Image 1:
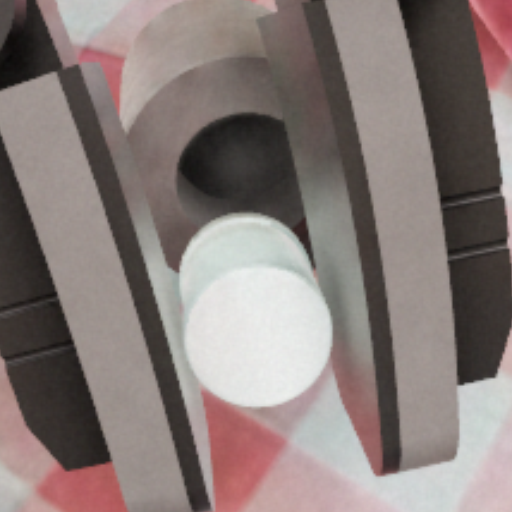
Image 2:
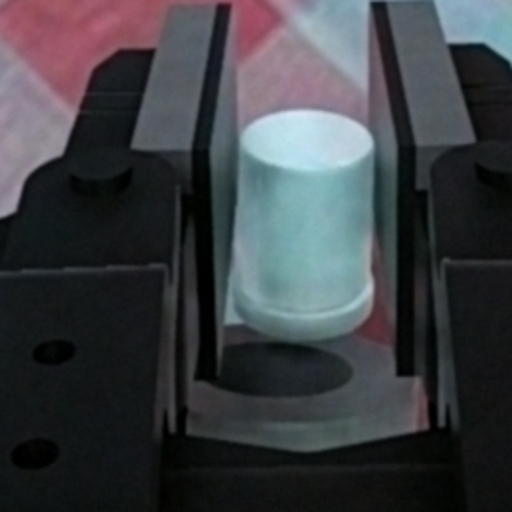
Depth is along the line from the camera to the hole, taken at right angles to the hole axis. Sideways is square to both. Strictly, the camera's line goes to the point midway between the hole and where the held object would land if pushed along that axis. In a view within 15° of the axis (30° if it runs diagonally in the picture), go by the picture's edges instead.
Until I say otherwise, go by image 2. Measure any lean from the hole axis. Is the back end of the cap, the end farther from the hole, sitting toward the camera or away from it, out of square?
Toward the camera
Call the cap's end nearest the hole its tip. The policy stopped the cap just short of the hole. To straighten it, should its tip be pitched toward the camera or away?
Its tip should be pitched toward the camera.
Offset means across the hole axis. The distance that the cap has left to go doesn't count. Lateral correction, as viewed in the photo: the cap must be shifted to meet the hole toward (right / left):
Left
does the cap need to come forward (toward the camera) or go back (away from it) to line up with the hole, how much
forward, 9.5 mm
